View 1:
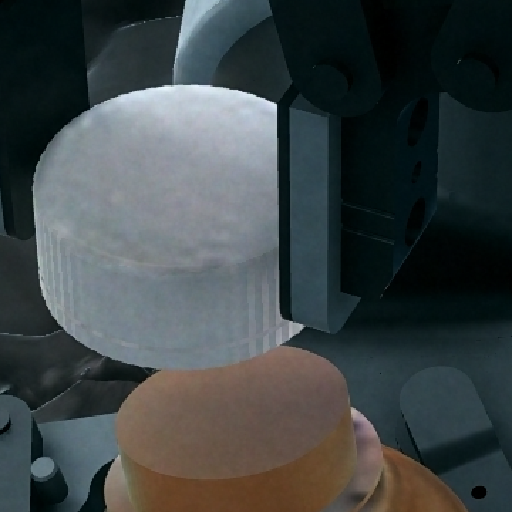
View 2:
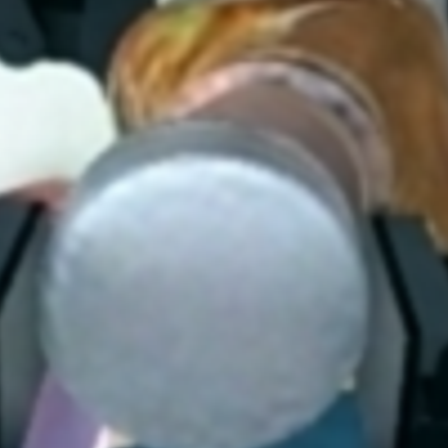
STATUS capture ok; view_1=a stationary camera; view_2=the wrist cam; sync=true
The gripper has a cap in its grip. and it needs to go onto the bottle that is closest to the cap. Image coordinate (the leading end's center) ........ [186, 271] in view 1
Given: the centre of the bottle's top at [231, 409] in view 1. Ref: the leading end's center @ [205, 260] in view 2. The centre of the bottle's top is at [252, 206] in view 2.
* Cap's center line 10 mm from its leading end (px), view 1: [183, 214]
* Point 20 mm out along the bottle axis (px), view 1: [207, 286]
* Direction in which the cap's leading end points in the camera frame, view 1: [0.07, 0.74, 0.67]
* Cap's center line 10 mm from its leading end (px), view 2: [204, 292]
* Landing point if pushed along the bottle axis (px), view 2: [238, 215]
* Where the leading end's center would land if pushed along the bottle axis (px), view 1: [214, 414]
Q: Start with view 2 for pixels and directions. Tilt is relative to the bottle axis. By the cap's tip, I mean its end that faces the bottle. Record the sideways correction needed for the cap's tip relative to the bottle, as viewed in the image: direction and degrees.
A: Right, 11°
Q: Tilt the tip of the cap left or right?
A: Right
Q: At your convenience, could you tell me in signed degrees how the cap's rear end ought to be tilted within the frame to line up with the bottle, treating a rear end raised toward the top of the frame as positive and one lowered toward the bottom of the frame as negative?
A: +6°
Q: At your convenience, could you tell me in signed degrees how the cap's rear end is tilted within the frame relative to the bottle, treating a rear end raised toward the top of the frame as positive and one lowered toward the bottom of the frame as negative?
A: -6°
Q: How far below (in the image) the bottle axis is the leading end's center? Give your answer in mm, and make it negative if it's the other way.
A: +1
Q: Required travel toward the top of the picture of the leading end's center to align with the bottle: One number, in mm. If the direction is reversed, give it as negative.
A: +1
